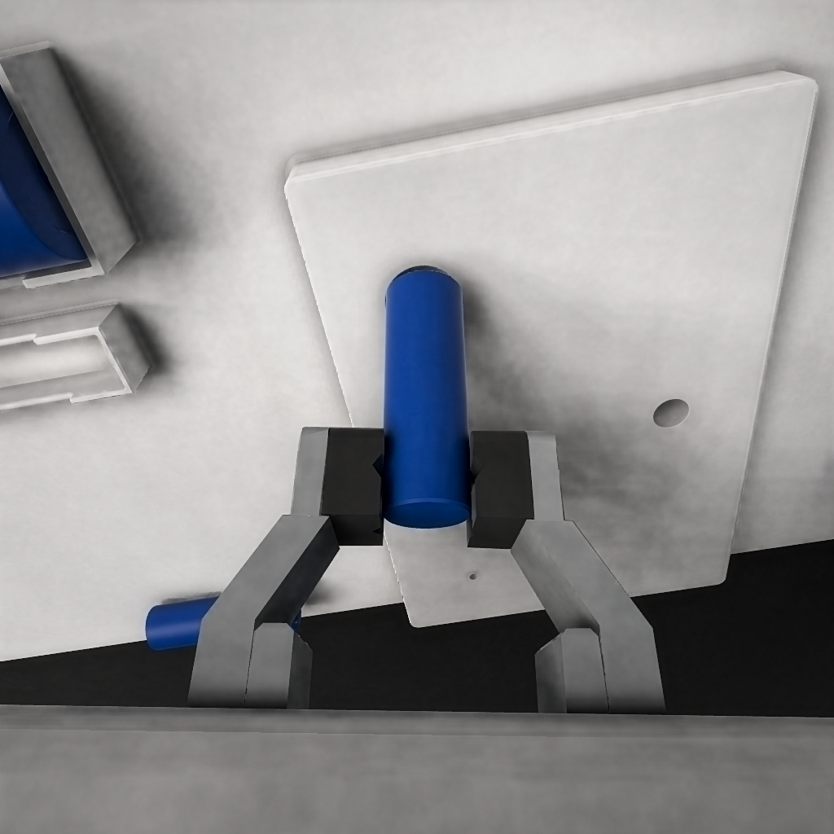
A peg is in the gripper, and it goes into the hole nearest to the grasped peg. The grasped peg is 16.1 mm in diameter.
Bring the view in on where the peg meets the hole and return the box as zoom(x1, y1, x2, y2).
zoom(230, 100, 630, 500)
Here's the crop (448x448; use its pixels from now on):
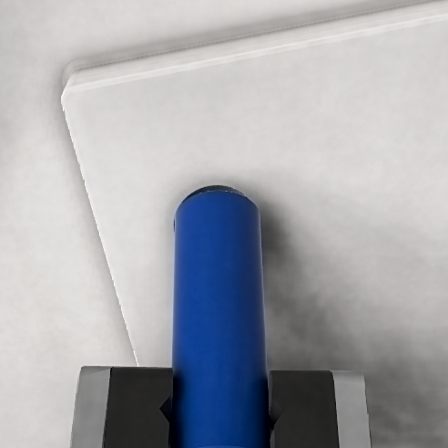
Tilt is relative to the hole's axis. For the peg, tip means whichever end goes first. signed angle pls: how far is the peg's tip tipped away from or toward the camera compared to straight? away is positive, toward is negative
-27°
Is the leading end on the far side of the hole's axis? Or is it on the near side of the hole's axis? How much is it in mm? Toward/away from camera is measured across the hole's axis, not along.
near side, 4.8 mm
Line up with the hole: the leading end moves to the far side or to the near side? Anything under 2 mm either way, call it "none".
far side
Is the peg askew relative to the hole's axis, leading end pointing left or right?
right
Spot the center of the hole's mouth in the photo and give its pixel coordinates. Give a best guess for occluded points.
(216, 225)
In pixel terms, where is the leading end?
(217, 216)
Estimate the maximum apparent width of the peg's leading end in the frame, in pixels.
85 px
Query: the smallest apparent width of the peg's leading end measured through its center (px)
54 px
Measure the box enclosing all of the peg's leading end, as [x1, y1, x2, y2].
[174, 188, 259, 242]
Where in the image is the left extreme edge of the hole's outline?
(174, 231)
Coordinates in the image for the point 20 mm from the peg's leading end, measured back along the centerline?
(218, 307)
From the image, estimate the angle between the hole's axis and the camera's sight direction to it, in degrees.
25°
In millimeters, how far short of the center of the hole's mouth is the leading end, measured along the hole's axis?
6.3 mm
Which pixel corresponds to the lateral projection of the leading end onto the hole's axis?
(218, 239)
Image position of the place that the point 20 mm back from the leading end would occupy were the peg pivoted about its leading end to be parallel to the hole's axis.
(223, 267)
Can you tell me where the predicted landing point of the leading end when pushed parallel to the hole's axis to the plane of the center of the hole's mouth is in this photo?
(215, 203)
